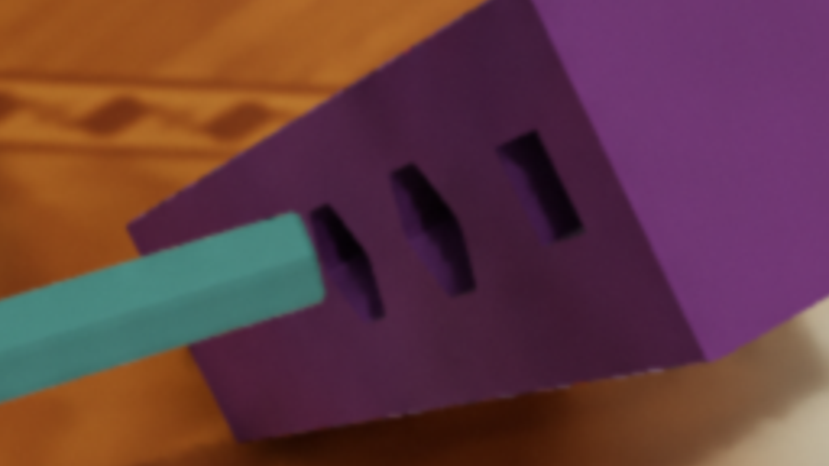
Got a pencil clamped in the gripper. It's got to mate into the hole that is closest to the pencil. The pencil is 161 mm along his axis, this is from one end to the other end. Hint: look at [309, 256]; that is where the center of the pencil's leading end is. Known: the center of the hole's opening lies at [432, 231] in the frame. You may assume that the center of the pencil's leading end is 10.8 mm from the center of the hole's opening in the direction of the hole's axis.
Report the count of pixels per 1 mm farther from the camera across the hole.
4.2
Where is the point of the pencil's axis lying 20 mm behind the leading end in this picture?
[76, 328]
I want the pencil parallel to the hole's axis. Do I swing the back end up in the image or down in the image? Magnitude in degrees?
Down, 10°
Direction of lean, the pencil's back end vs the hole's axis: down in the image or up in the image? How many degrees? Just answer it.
Up, 10°
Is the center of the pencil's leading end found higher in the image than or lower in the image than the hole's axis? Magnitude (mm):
Higher, 2.8 mm
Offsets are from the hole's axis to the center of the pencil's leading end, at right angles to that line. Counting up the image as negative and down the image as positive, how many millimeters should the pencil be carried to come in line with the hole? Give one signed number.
+2.8 mm
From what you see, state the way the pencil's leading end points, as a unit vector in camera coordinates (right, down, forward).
[0.92, -0.31, 0.25]
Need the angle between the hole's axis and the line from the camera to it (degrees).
69°
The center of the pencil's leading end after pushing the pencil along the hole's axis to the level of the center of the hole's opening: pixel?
[416, 202]
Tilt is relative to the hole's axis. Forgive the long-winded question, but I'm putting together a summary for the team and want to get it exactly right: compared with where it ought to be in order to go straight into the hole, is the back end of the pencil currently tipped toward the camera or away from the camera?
Away
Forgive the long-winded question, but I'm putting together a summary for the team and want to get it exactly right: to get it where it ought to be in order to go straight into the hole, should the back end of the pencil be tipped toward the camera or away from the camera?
Toward
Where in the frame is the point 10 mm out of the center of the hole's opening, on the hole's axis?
[333, 281]
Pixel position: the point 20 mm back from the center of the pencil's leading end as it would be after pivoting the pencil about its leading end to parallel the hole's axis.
[97, 363]
